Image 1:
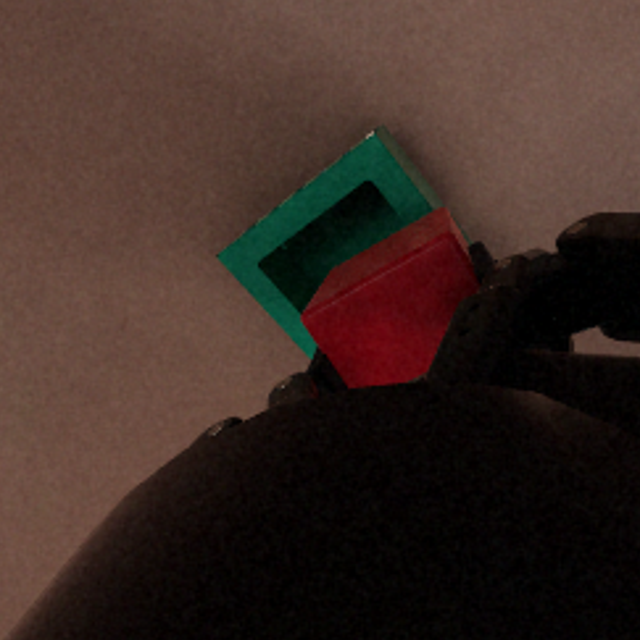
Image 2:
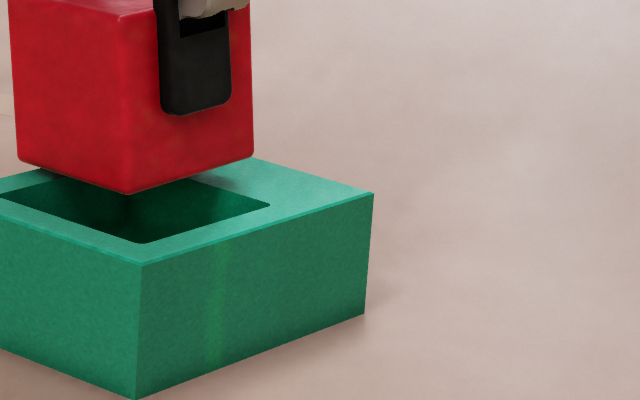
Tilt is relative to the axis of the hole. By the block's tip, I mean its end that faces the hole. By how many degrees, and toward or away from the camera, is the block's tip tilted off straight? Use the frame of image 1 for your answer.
5 degrees, away from the camera.
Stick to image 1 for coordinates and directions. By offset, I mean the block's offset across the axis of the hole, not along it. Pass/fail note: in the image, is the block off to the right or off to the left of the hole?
Off to the right
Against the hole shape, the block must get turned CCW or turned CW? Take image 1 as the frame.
CCW
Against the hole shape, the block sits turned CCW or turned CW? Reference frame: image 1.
CW
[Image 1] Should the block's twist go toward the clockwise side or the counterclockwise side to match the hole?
counterclockwise
